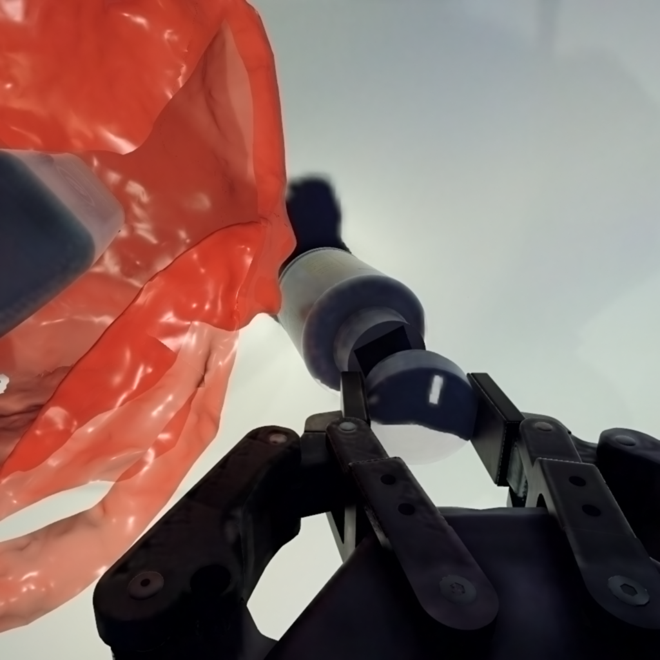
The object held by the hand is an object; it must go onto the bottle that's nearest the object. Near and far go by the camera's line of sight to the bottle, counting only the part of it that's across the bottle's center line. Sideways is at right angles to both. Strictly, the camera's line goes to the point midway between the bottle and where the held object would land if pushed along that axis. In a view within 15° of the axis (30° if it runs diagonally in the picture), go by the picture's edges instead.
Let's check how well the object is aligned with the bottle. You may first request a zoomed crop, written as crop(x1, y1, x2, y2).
crop(340, 280, 570, 510)
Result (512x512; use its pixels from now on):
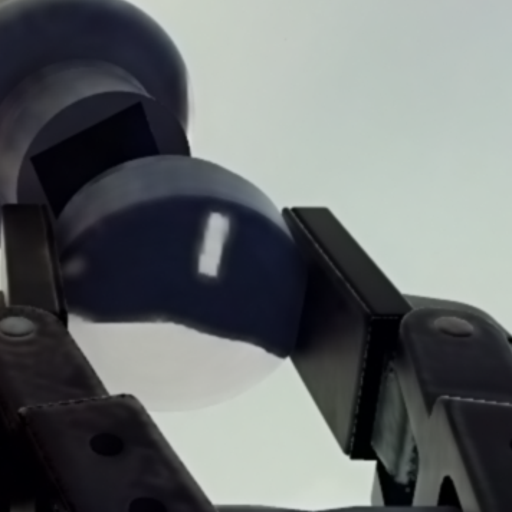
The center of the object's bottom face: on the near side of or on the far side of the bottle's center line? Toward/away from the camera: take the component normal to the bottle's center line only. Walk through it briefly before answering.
Leading end at [160, 253], bottle at [105, 180]
Gap along the axis ≈ 12.4 mm
Pushed straight on, it lands at [129, 220]
Its miss has a component of 45.6 px to the far side
Scale that way ≈ 4.89 px/mm
Offset = 45.6 / 4.89 = 9.3 mm
Answer: Far side
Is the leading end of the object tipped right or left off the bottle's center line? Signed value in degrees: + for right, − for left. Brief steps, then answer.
Leading end at [160, 253]
10 mm back along its center line: [170, 289]
If it were straight, that would be at [189, 282]
The difference has a component of 18.1 px left
At about 6.51 px/mm, that's 18.1 / 6.51 = 2.8 mm
Its tail end leans asin(2.8 / 10) = 16° that way, so its leading end points right
Answer: 16
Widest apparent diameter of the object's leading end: 225 px
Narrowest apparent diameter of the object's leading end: 184 px
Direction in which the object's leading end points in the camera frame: [0.01, -0.44, 0.90]
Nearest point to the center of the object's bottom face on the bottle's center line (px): [136, 210]
